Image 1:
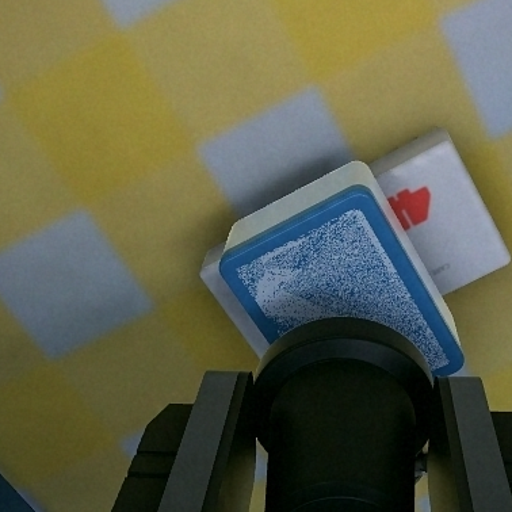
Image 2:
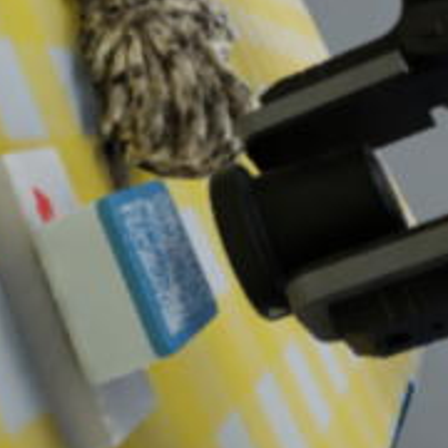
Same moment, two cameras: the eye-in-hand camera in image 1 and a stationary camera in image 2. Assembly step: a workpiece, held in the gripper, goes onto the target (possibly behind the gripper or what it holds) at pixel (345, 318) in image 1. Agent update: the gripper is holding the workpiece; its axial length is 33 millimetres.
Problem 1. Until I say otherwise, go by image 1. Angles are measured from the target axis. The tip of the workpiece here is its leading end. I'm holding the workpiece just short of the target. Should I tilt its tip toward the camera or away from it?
Away from the camera.

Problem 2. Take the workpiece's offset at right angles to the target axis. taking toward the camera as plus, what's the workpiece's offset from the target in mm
-6.4 mm

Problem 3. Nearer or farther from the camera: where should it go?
nearer

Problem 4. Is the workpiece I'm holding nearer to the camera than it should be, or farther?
It's farther than it should be.
